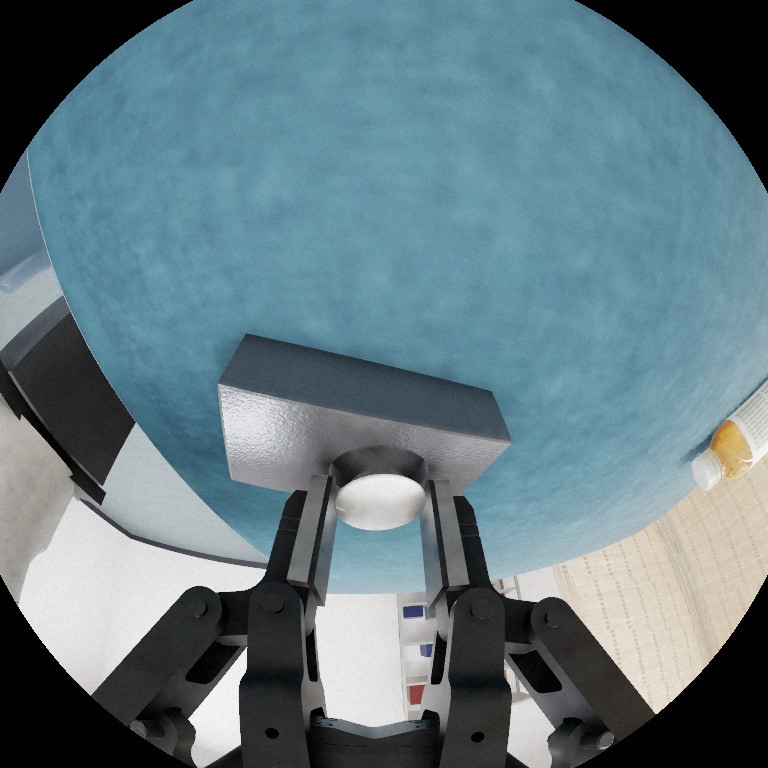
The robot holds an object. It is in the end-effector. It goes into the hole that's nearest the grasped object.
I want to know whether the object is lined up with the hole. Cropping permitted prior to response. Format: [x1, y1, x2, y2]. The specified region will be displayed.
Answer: [300, 390, 490, 580]
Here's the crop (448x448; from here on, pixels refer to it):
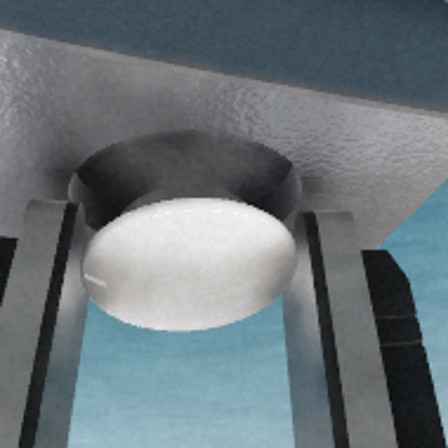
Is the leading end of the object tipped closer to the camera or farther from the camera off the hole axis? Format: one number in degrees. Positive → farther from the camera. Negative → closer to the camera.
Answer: 11
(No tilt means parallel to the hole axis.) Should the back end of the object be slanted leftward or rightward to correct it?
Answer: It should be slanted leftward.
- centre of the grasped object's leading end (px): (185, 231)
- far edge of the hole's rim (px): (186, 251)
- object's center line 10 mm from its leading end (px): (191, 289)
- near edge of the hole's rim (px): (183, 130)
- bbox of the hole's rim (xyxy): [68, 130, 301, 251]
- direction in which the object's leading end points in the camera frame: [-0.09, -0.51, 0.86]
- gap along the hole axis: 4.8 mm
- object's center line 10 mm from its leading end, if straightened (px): (187, 296)
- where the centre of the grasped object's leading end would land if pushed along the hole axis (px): (184, 201)
